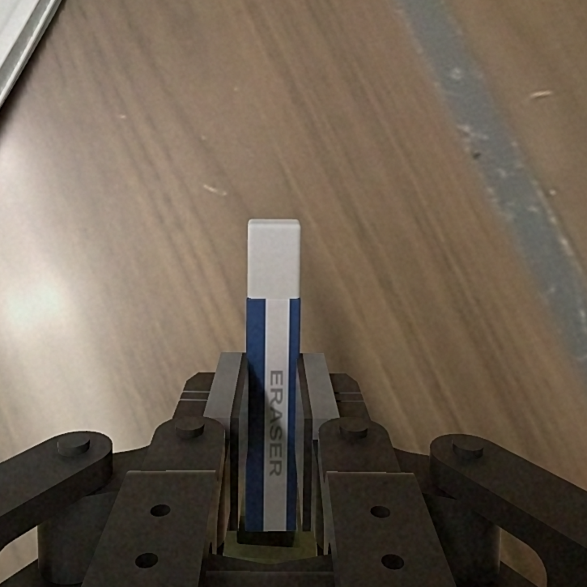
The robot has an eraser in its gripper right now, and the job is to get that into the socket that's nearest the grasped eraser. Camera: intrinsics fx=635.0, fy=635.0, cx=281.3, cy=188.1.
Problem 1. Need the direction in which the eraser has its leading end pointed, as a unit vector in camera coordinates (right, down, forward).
[-0.01, 0.99, 0.14]

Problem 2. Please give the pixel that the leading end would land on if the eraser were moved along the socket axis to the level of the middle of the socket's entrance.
(268, 536)

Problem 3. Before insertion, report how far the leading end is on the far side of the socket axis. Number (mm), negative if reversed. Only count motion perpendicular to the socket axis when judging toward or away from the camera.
-1.8

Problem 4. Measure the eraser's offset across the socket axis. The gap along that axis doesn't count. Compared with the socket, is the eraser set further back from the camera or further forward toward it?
Further forward

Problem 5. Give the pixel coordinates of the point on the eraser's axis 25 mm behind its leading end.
(271, 426)

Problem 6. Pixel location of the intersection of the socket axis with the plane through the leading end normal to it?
(269, 517)

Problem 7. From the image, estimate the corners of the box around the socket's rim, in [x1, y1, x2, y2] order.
[236, 515, 300, 548]

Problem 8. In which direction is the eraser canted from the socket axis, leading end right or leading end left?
right

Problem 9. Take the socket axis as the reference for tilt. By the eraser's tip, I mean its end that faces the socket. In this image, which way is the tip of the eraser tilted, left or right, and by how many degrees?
Right, 6.6 degrees

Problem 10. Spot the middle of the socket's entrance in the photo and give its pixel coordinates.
(267, 531)

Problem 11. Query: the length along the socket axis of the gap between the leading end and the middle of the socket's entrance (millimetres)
3.8

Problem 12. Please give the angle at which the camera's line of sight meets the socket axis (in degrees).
54.0
